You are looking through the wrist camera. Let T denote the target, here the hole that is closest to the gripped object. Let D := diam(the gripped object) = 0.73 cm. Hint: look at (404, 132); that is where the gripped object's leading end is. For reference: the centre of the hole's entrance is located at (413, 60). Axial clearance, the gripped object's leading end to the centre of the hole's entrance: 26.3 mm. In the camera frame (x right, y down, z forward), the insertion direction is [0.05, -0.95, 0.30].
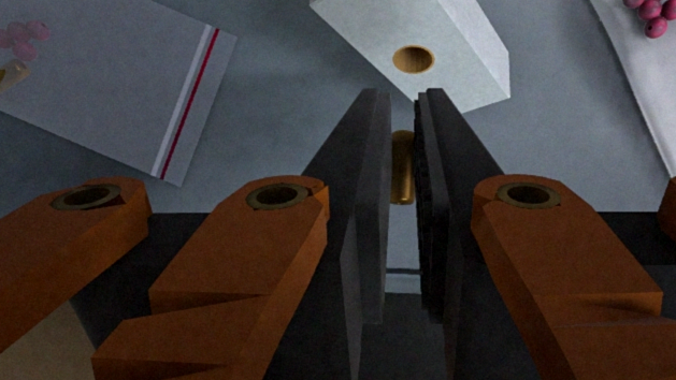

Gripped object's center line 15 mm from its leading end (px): (401, 187)
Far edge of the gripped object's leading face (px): (404, 136)
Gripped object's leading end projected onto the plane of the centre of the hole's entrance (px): (408, 53)
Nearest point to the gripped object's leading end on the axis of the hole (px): (410, 138)
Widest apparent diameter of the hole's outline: 37 px
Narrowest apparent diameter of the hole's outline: 26 px
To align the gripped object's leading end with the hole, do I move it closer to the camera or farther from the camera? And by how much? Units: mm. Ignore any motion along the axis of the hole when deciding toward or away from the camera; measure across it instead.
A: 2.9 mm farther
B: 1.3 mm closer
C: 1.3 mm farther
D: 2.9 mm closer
A
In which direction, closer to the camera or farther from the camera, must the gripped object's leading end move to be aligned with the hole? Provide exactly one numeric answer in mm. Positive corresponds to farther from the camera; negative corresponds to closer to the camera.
2.9
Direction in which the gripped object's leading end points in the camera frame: [0.04, -1.00, 0.06]
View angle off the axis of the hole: 50 deg
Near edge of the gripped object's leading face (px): (404, 128)
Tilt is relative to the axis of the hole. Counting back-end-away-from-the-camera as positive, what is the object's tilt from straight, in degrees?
14 degrees
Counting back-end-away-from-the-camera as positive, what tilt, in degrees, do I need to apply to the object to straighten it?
-14 degrees
